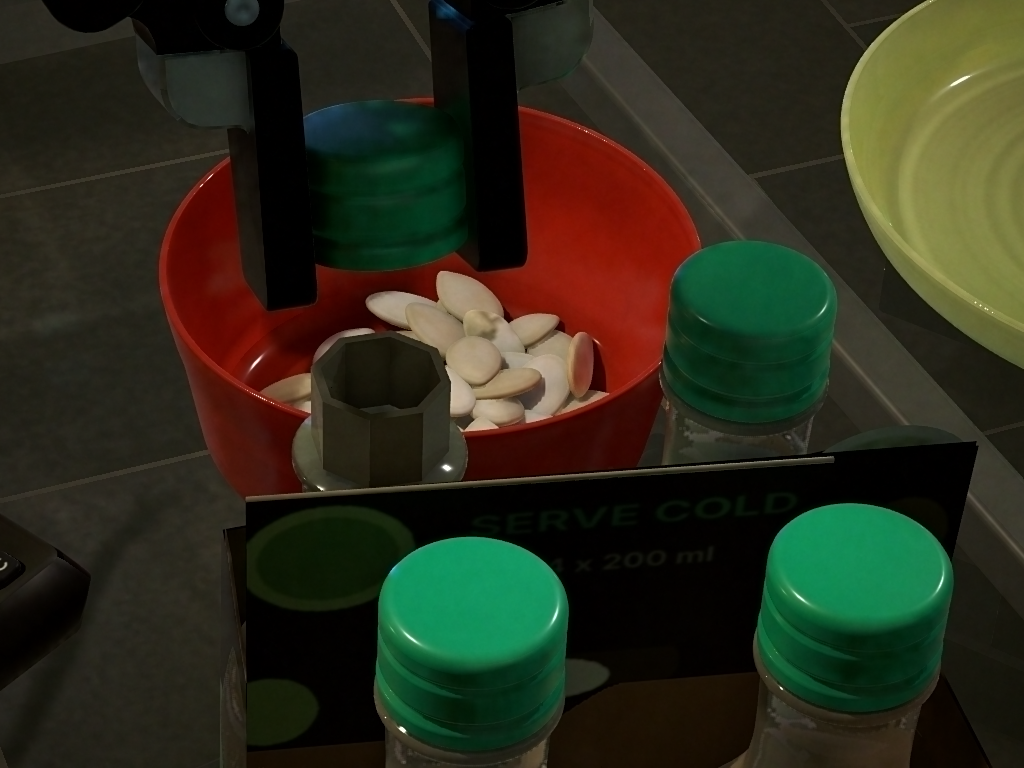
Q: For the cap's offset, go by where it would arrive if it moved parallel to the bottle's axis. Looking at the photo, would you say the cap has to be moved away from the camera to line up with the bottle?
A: No

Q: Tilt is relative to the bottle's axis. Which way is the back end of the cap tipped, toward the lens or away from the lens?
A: Away from the lens

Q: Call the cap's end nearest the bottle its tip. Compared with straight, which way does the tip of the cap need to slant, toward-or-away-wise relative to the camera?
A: Away from the camera

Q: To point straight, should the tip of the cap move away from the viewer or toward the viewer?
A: away

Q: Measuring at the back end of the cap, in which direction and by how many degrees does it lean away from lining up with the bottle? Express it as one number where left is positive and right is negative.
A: +5°
